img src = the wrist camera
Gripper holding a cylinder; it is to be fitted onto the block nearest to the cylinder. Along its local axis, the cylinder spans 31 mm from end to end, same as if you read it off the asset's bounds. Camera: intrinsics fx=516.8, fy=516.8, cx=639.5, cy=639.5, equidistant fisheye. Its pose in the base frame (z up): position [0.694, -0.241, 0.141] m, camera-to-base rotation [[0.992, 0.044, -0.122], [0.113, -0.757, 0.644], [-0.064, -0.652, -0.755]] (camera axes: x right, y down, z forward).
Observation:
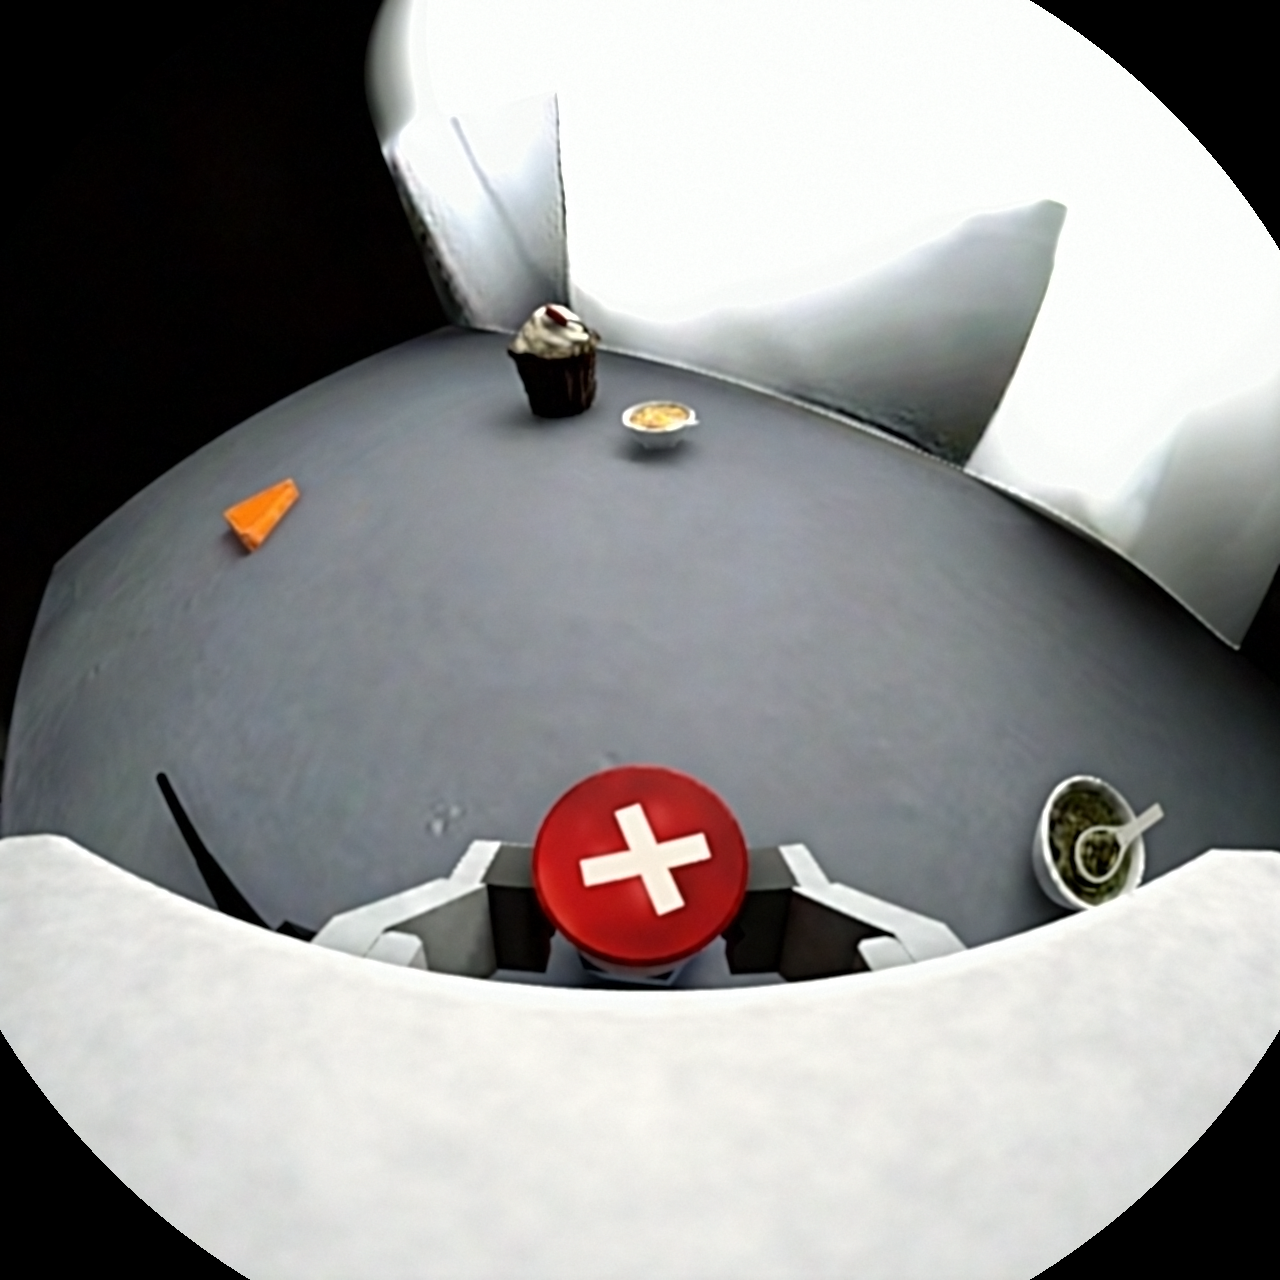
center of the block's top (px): [634, 908]
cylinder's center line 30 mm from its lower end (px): [640, 860]
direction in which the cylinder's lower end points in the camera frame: [-0.02, 0.65, 0.76]
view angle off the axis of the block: 11.9 degrees
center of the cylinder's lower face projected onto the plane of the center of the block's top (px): [640, 907]
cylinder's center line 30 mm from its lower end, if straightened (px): [623, 858]
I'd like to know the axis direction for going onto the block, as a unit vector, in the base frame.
[0.00, 0.00, -1.00]
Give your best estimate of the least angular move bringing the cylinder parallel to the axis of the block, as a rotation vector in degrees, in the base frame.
[0, -5, 0]
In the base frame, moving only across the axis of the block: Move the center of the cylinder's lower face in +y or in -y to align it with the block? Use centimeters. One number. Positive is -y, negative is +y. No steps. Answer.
0.03
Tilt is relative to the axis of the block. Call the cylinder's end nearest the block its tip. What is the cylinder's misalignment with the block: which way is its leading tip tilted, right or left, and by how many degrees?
Left, 4.5 degrees
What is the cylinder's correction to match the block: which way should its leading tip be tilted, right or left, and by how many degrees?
Right, 4.5 degrees
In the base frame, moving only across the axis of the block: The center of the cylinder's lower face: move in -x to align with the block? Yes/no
yes
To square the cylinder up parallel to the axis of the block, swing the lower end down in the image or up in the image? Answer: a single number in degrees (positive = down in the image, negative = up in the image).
0.4
